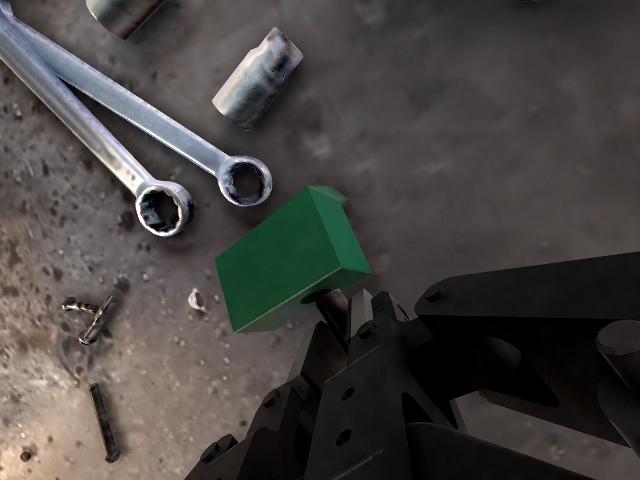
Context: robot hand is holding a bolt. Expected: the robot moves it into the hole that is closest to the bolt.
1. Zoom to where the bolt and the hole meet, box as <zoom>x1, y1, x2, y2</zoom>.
<zoom>270, 250, 370, 350</zoom>
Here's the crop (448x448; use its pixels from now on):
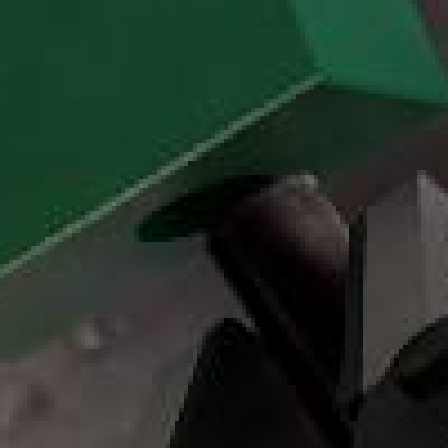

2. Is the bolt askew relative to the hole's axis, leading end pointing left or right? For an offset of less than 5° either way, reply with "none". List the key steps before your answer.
Leading end at (258,212)
10 mm back along its center line: (324,312)
If it were straight, that would be at (301,325)
The difference has a component of 26.1 px right
At about 12.36 px/mm, that's 26.1 / 12.36 = 2.1 mm
Its rear end leans asin(2.1 / 10) = 12° that way, so its leading end points left
So: left
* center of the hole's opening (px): (206,208)
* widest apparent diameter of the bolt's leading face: 130 px
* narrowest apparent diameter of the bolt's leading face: 38 px
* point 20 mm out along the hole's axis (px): (293,440)
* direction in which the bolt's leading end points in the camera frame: [-0.53, -0.73, 0.43]
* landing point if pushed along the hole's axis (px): (250,192)
